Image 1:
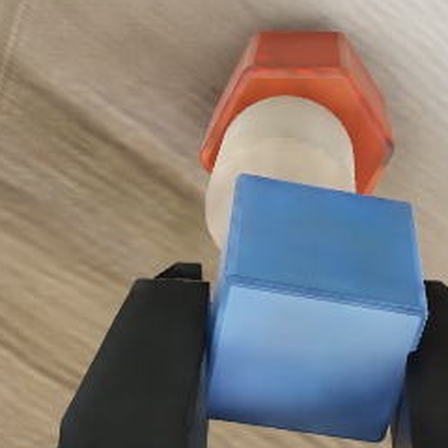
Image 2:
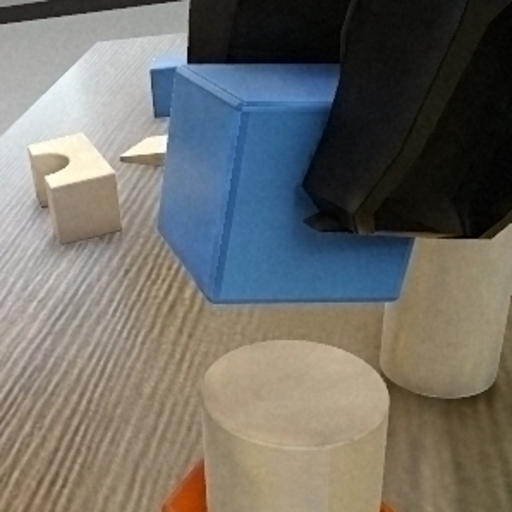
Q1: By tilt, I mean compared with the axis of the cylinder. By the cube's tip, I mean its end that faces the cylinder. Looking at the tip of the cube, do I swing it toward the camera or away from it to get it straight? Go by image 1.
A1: Away
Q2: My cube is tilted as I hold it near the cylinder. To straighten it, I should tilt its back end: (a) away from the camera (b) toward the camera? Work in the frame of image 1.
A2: b
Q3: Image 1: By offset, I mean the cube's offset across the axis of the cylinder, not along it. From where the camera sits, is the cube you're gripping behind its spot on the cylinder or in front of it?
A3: In front
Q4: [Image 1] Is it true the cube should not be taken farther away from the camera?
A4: No
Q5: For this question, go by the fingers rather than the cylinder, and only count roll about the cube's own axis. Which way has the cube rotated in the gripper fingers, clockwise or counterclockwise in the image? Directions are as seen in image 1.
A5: Clockwise
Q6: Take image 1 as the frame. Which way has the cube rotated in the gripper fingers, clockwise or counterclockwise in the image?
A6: Clockwise
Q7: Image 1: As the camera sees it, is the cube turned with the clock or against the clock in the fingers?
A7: with
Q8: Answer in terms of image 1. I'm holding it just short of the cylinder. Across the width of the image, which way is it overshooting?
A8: To the right.
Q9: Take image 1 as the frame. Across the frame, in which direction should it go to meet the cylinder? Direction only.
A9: left
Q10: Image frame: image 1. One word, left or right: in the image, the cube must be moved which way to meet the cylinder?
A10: left
